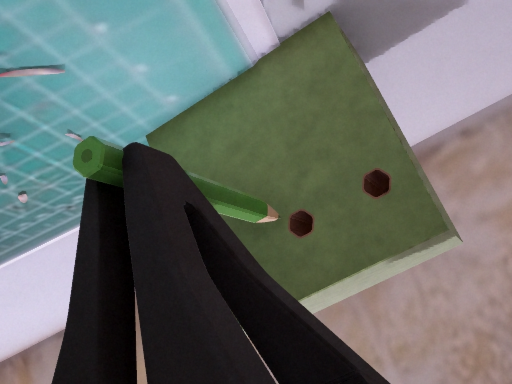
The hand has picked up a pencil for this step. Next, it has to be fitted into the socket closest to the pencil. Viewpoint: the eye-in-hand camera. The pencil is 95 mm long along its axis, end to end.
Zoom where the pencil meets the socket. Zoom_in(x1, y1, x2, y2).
zoom_in(230, 170, 330, 270)
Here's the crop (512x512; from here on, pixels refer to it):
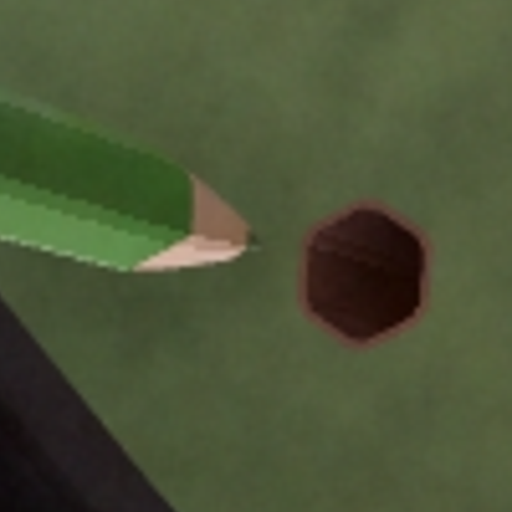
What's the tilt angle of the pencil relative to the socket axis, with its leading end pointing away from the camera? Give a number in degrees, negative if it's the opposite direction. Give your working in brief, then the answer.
If it were straight, the pencil would be seen about 24° from end-on
It's seen about 23° from end-on
Its rear end leans 24 - 23 = 1° towards the camera, so its leading end points away from the camera
Answer: +1
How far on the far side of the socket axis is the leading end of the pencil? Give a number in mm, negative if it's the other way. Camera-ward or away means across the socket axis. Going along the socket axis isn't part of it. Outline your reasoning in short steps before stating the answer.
Leading end at (258, 245), socket at (364, 274)
Gap along the axis ≈ 6.9 mm
Pushed straight in, it lands at (296, 257)
Its miss has a component of 69.2 px away from the camera
Scale that way ≈ 13.58 px/mm
Offset = 69.2 / 13.58 = 5.1 mm
Answer: +5.1
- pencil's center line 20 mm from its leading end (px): (133, 205)
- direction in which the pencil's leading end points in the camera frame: [0.42, 0.16, 0.89]
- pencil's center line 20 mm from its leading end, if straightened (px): (129, 204)
